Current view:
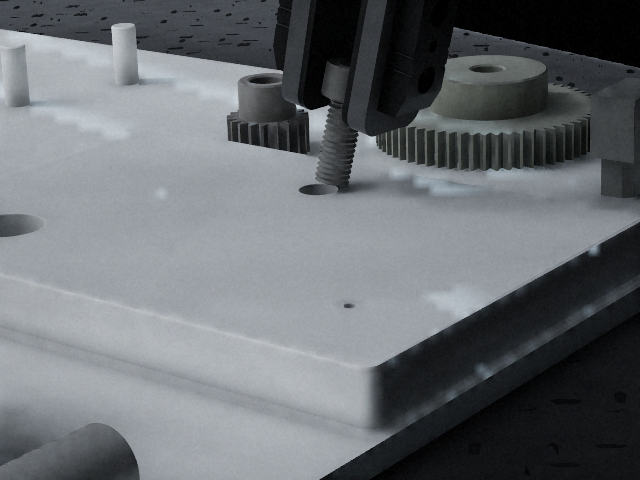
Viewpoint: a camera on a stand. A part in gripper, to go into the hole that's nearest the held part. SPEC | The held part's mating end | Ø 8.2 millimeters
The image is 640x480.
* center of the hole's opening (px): (318, 189)
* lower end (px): (331, 180)
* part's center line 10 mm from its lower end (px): (339, 140)
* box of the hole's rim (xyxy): [299, 183, 337, 194]
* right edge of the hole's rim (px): (337, 188)
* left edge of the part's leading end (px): (314, 177)
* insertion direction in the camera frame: [0.03, 0.95, 0.32]
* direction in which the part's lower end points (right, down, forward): [-0.19, 0.94, 0.29]
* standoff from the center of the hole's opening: 2 mm
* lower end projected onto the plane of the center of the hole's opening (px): (331, 188)
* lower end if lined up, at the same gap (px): (318, 181)
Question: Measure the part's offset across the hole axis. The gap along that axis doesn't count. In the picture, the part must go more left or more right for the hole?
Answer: More left
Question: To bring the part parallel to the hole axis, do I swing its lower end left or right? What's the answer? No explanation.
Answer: right
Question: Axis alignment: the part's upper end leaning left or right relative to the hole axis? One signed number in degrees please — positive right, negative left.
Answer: +12.8
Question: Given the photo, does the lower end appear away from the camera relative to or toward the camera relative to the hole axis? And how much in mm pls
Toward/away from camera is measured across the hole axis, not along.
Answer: 0 mm
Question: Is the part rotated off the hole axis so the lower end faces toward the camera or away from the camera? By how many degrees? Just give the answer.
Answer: toward, 1.3°
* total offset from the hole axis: 3 mm
